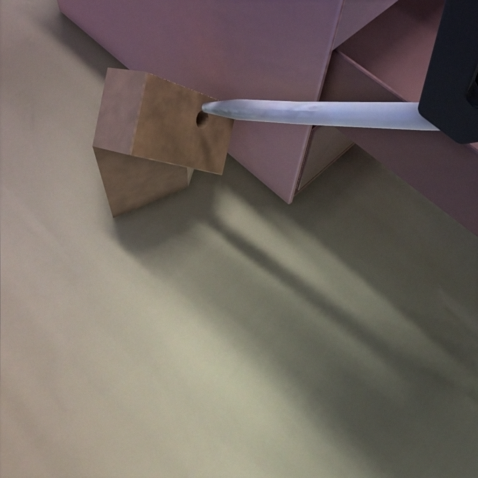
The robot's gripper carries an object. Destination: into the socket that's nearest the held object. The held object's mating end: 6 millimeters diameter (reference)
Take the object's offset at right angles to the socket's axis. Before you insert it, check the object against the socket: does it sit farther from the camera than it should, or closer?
Closer
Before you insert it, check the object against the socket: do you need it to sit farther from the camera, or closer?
Farther
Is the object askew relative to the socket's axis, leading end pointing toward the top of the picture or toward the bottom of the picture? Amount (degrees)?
Down, 4°
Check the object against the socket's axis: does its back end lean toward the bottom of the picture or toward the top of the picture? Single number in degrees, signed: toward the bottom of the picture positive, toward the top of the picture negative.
-4
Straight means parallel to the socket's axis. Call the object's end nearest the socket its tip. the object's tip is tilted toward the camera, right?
no
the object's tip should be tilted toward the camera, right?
yes
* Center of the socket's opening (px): (202, 119)
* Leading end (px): (205, 107)
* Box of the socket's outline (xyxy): [196, 110, 208, 129]
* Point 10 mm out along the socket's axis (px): (223, 123)
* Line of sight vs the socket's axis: 48°
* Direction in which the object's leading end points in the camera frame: [-0.75, -0.17, 0.64]
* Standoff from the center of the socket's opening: 7 mm
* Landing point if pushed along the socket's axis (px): (191, 105)
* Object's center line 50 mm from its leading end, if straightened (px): (329, 126)
